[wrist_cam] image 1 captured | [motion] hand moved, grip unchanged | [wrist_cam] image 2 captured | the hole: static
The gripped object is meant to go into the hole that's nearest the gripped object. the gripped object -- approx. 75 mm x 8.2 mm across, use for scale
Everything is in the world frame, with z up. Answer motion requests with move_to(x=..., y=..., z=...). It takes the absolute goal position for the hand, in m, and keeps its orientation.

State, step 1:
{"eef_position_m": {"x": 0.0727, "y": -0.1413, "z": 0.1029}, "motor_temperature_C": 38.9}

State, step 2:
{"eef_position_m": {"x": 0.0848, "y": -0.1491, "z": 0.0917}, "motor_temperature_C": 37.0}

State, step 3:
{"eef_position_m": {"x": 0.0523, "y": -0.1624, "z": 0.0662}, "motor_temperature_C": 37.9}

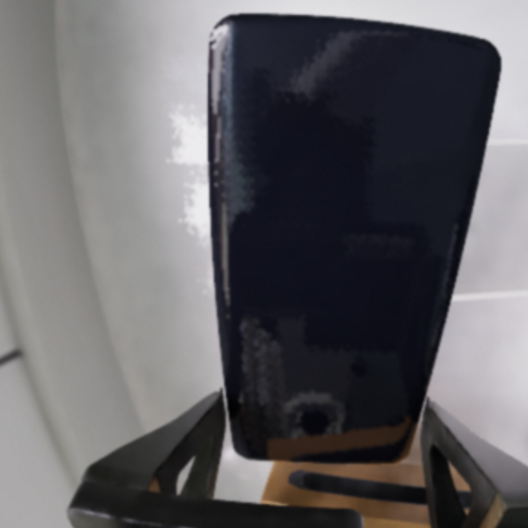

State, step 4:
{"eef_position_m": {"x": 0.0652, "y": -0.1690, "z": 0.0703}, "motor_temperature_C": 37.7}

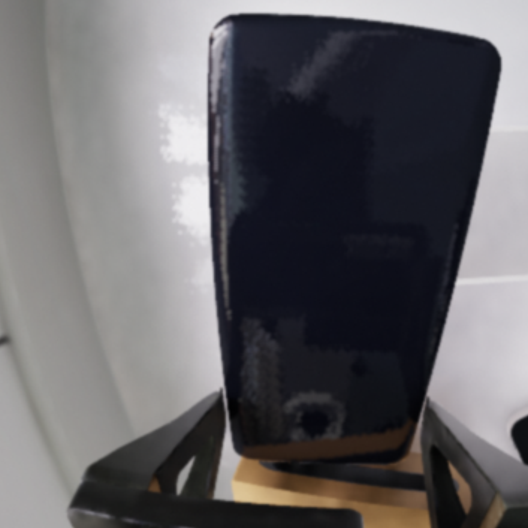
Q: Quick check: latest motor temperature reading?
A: 37.7 C

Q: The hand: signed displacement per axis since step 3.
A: {"x": 0.0129, "y": -0.0066, "z": 0.0041}

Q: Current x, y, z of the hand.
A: {"x": 0.0652, "y": -0.1690, "z": 0.0703}
